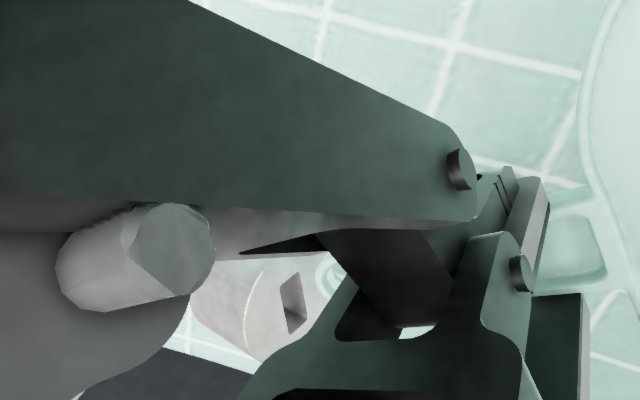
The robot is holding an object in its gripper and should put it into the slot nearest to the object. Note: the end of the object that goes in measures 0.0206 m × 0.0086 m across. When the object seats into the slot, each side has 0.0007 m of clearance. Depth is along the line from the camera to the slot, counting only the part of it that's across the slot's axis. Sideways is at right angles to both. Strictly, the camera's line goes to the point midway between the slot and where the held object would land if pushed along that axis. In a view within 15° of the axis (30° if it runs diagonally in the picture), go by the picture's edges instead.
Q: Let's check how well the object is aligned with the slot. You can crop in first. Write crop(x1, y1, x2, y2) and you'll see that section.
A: crop(180, 120, 410, 350)
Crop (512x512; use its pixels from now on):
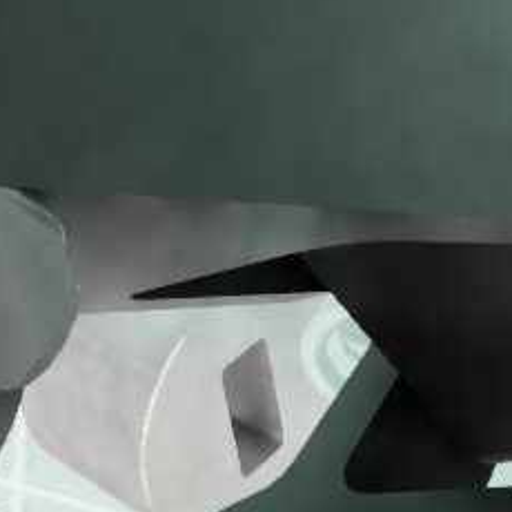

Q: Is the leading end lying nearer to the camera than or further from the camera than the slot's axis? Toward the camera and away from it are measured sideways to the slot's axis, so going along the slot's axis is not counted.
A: Nearer

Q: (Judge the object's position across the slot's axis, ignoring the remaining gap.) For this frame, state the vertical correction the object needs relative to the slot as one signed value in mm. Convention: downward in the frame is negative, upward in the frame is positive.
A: -10 mm

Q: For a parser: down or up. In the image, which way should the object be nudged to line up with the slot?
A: down

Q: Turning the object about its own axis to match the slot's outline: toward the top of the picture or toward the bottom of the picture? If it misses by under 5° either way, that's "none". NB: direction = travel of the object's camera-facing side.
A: none
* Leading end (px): (316, 359)
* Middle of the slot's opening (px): (254, 408)
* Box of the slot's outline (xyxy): [219, 335, 285, 481]
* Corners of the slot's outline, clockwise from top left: (219, 369), (265, 335), (285, 444), (243, 481)
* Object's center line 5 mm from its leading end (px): (343, 354)
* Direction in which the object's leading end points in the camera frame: [-0.75, 0.24, 0.61]
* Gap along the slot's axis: 12 mm
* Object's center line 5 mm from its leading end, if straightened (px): (343, 370)
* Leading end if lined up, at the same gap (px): (312, 437)
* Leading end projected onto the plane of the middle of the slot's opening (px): (257, 333)
